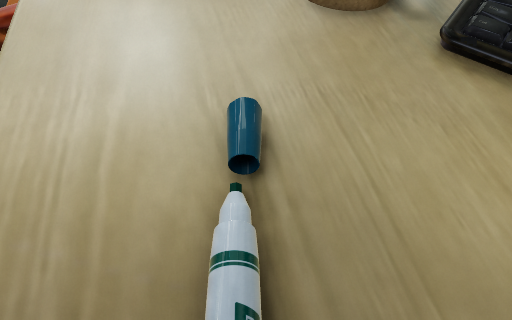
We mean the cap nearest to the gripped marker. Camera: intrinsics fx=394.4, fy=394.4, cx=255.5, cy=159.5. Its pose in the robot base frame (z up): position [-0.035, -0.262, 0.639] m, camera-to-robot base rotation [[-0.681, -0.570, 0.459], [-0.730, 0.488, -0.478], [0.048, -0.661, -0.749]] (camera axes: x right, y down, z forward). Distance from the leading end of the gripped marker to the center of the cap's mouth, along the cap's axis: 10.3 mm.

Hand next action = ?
Move the gripped marker 4 mm right. Then guide it straight in.
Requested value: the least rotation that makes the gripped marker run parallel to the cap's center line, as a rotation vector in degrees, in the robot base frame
[-1, -1, 0]
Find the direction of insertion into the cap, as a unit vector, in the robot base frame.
[0.74, -0.67, -0.01]
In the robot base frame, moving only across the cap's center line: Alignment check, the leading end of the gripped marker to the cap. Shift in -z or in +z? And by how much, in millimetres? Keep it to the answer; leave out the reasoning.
0 mm
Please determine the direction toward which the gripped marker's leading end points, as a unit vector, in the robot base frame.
[0.74, -0.67, -0.04]
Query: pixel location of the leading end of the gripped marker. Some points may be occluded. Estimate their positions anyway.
(234, 182)
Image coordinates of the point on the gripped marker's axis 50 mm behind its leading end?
(232, 299)
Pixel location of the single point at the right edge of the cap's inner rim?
(258, 164)
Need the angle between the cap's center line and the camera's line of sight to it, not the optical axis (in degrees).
49°
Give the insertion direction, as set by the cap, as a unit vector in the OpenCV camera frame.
[-0.01, -0.74, 0.67]
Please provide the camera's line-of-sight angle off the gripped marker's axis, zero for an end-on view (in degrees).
50°
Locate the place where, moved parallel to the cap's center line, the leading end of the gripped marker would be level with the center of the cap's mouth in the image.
(235, 164)
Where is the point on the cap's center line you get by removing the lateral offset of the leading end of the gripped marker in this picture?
(243, 183)
